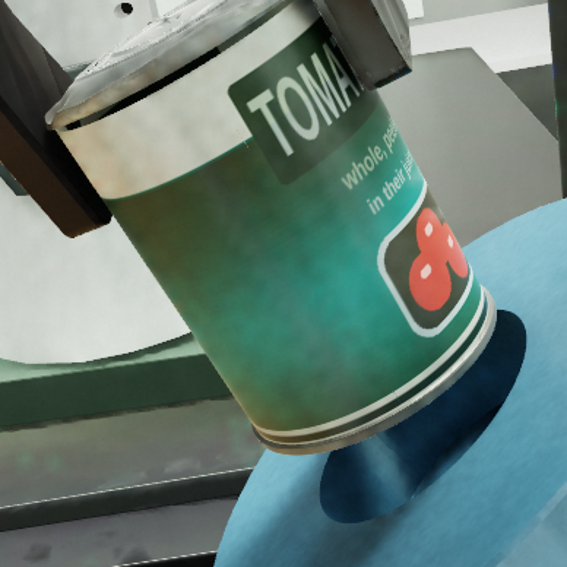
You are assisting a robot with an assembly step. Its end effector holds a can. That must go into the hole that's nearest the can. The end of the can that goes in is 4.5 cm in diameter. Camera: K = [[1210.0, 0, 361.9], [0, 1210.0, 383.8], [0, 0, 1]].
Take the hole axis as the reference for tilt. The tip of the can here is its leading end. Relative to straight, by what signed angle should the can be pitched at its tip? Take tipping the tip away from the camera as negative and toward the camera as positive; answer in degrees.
+4°

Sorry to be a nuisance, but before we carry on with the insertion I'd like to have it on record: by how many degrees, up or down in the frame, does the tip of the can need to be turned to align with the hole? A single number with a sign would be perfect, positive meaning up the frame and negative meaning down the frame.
+14°

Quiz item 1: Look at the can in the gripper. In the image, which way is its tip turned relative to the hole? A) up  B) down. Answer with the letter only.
B

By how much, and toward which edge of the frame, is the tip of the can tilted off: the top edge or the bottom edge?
14° toward the bottom edge
